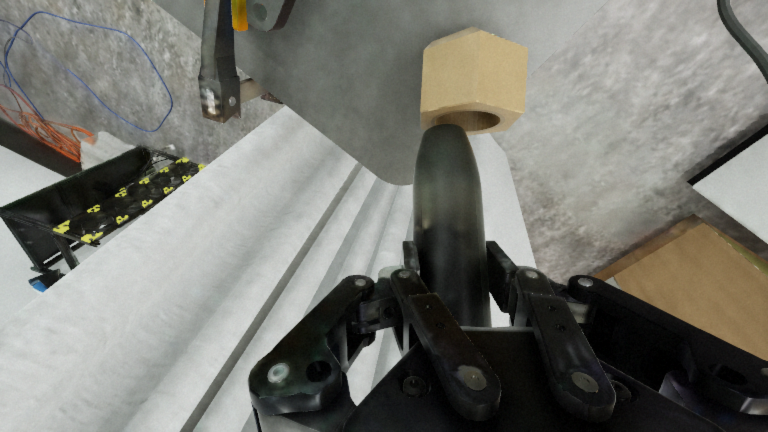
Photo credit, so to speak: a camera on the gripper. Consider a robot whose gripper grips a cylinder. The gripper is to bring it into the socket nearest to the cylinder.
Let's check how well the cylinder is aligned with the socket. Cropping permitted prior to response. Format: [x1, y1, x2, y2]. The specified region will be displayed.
[270, 40, 590, 360]
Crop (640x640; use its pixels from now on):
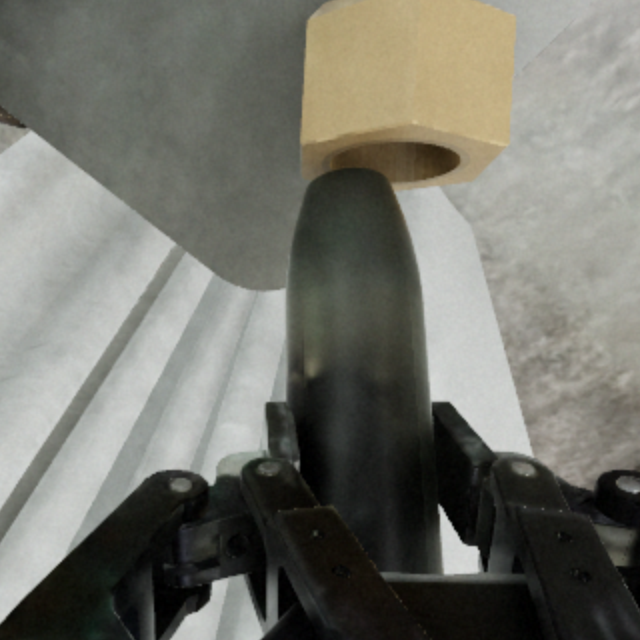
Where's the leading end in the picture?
(346, 185)
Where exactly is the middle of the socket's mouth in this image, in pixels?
(393, 164)
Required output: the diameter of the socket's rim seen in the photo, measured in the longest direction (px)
131
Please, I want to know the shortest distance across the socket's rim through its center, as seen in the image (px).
41
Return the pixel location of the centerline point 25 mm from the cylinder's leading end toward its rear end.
(350, 264)
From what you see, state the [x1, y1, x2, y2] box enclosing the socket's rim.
[329, 141, 460, 183]
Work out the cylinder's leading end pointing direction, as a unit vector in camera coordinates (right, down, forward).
[0.00, -0.98, 0.21]
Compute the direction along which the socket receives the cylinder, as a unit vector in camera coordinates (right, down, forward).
[0.06, -1.00, 0.00]
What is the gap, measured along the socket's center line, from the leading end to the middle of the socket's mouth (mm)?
5.2
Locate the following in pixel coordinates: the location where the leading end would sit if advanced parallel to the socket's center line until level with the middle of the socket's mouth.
(347, 168)
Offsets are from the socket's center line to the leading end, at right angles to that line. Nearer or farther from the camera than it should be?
farther
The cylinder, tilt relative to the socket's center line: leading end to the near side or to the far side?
far side
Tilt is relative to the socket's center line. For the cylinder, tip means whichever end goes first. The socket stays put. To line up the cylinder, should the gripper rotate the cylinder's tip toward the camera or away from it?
Rotate the tip 12° toward the camera.
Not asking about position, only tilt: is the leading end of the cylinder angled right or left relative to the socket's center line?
left
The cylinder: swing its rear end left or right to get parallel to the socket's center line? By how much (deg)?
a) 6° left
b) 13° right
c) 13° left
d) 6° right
a
